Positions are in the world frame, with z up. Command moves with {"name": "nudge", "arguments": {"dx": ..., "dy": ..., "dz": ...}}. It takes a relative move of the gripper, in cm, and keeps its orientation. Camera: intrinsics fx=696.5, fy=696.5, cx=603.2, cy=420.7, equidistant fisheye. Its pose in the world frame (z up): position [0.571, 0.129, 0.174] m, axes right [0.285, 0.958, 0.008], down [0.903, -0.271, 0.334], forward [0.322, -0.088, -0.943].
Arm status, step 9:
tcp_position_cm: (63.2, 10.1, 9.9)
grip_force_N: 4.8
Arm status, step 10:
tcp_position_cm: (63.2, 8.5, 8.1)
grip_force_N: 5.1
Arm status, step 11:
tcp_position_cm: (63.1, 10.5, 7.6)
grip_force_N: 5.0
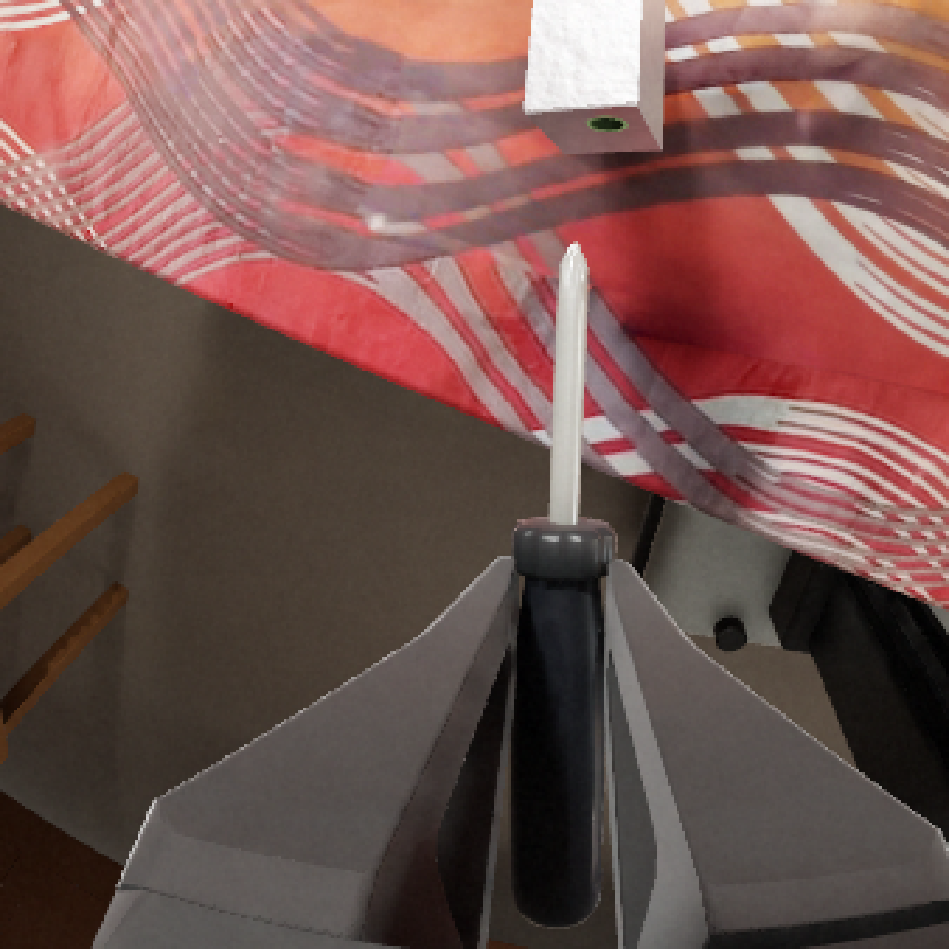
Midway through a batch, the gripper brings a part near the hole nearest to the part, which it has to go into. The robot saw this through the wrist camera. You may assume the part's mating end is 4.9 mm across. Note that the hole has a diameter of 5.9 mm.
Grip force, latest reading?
5.0 N
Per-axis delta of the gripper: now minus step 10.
(-0.1, 2.0, -0.5)
